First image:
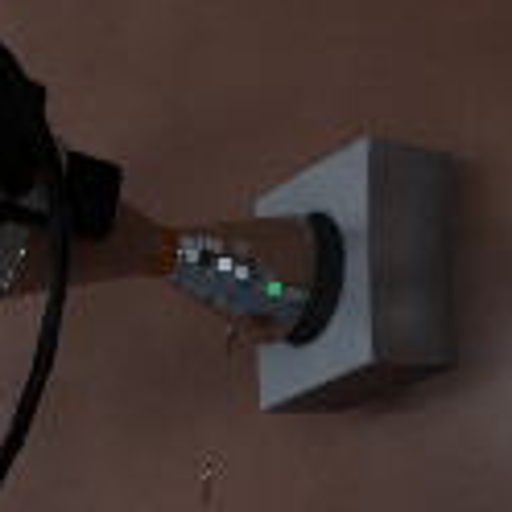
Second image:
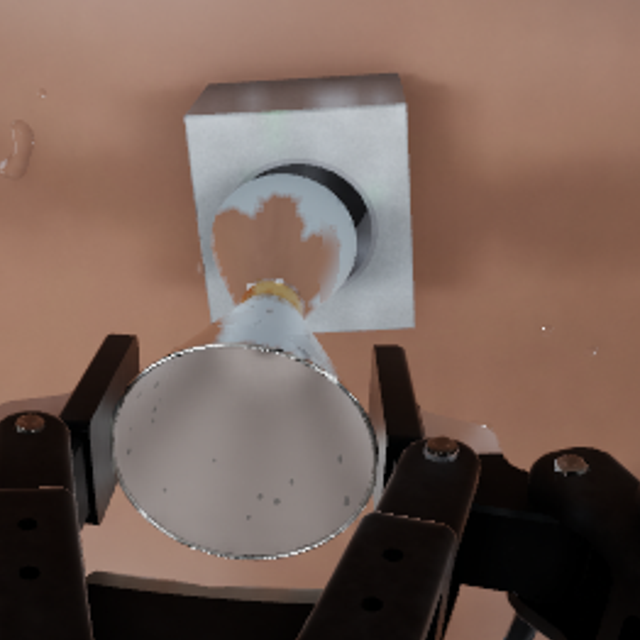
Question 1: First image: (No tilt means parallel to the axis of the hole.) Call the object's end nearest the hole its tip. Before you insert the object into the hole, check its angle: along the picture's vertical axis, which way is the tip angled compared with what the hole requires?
Down
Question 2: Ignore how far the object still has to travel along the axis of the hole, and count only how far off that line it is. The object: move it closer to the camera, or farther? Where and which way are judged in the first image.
Closer
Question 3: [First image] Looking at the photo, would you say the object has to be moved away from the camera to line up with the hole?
No
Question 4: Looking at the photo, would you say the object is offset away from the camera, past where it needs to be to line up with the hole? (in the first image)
Yes
